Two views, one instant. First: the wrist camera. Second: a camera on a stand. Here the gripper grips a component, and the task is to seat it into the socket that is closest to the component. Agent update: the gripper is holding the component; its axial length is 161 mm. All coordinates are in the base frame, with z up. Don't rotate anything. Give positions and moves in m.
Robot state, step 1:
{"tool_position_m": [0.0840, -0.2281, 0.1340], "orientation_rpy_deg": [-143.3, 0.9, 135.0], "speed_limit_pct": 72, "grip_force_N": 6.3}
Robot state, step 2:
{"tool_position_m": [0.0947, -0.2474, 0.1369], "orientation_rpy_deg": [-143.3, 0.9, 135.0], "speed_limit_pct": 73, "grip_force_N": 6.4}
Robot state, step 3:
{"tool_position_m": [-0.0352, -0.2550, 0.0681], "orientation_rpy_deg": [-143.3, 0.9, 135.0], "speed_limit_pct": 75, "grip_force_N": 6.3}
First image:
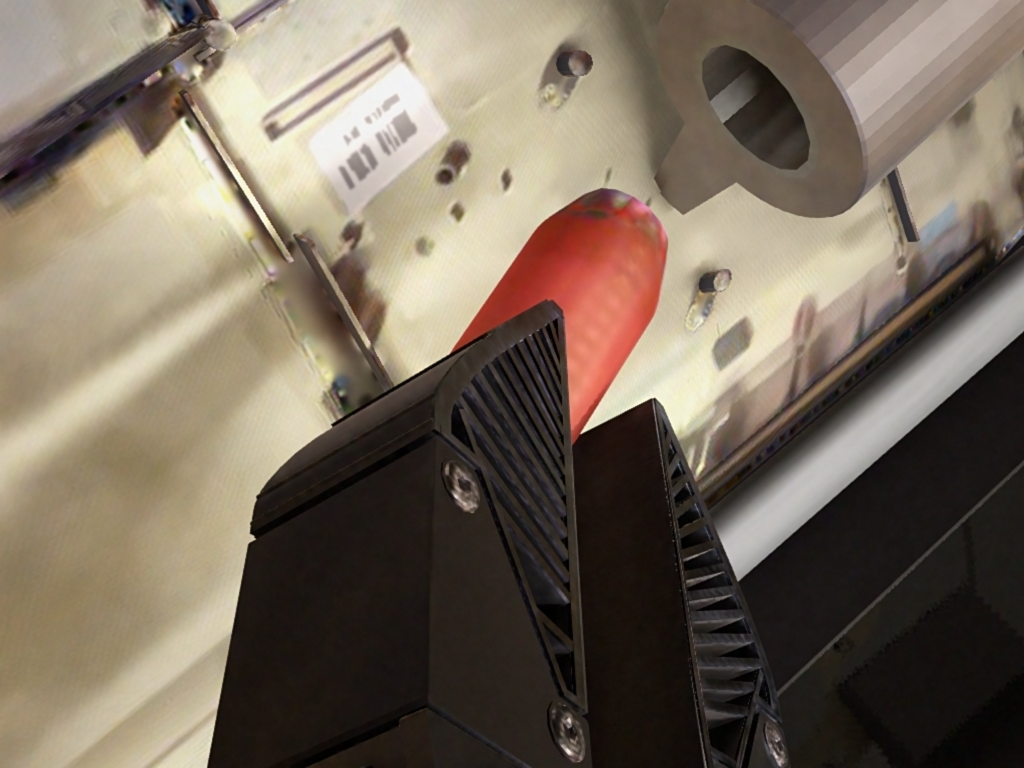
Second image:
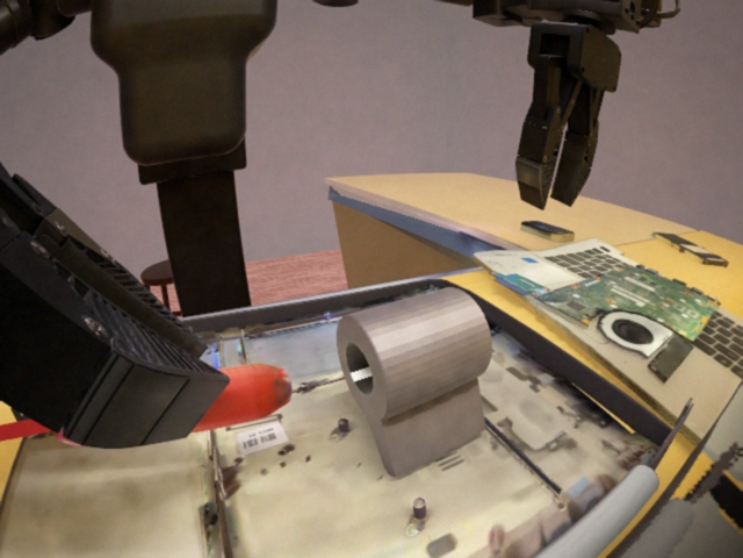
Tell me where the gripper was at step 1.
[0.0840, -0.2281, 0.1340]
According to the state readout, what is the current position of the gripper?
[-0.0352, -0.2550, 0.0681]
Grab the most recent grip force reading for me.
6.3 N
